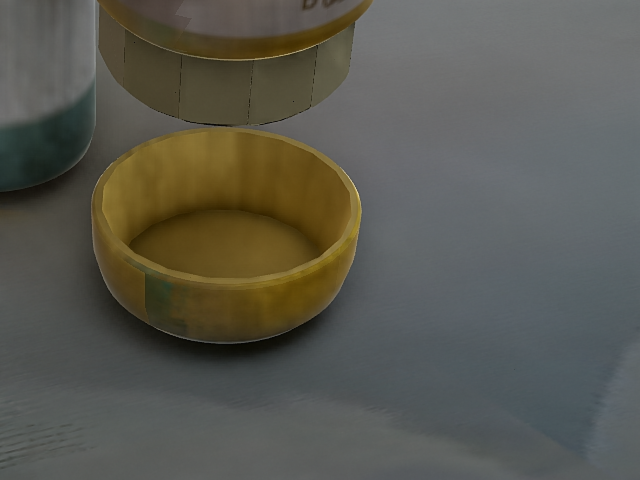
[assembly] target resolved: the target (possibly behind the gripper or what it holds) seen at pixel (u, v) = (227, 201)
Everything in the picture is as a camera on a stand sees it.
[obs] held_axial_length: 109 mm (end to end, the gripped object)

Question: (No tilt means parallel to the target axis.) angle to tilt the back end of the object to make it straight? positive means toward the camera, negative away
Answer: -5°
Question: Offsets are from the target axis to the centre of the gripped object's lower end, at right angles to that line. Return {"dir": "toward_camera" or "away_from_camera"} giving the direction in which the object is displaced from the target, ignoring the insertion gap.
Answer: {"dir": "away_from_camera"}
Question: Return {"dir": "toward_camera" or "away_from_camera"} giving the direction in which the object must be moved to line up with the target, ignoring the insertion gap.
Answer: {"dir": "toward_camera"}
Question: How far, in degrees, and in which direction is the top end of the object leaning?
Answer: 2° to the right
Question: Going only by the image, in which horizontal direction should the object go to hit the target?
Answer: Rightward
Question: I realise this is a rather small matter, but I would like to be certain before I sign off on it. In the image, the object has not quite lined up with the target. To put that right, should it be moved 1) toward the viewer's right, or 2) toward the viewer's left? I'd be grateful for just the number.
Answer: 1
